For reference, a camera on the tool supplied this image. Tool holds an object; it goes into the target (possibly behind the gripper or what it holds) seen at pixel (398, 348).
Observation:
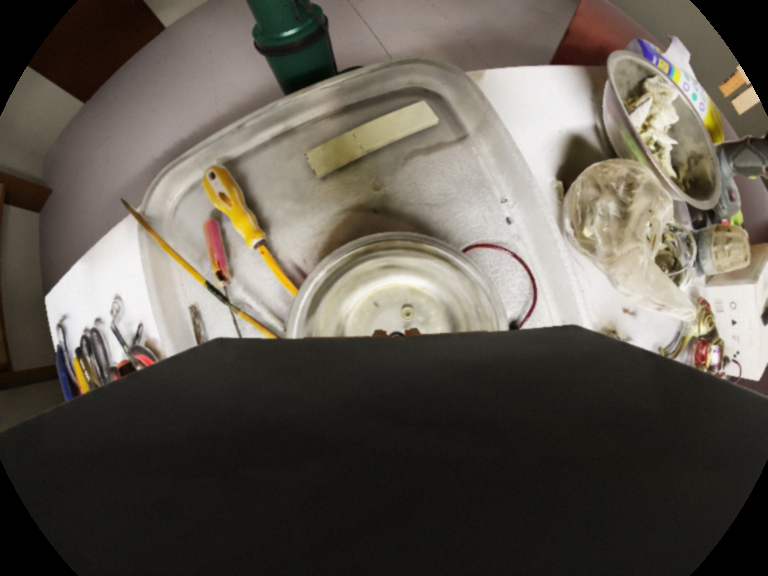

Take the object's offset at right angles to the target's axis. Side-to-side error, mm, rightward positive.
-1.6 mm

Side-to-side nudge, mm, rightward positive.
1.6 mm

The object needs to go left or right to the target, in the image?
Right

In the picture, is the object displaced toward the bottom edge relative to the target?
No

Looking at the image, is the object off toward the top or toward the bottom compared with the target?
It's off toward the top of the image.
